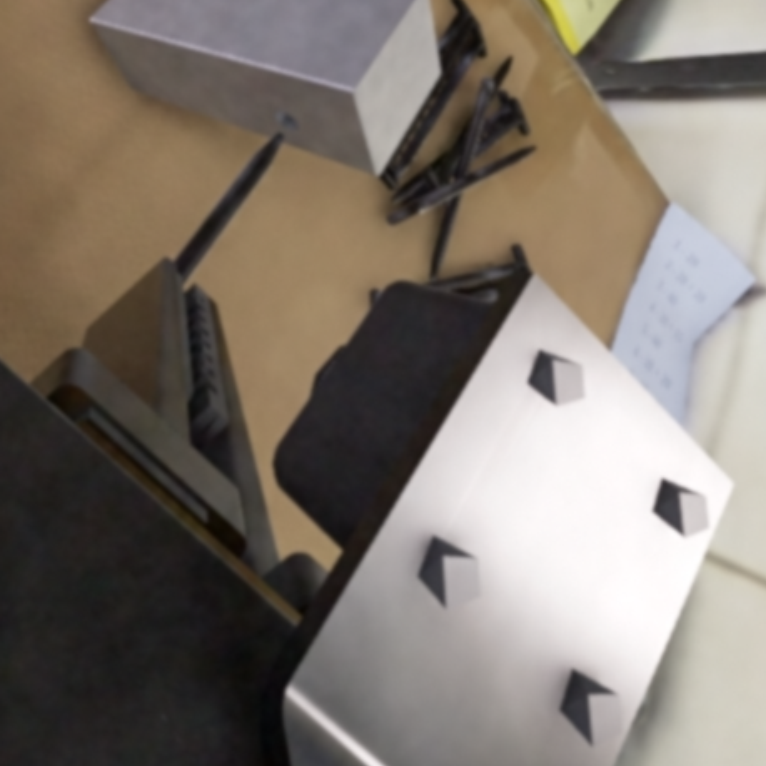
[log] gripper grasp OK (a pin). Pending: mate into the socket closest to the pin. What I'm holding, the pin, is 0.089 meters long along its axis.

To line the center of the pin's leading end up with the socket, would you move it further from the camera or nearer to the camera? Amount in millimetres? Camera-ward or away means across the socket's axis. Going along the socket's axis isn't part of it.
Further, 4.2 mm
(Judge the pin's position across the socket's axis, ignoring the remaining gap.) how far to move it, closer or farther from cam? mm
farther, 4.2 mm
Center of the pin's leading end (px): (282, 133)
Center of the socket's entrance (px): (286, 120)
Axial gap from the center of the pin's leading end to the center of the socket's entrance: 5.9 mm
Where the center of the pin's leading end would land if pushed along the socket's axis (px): (294, 116)
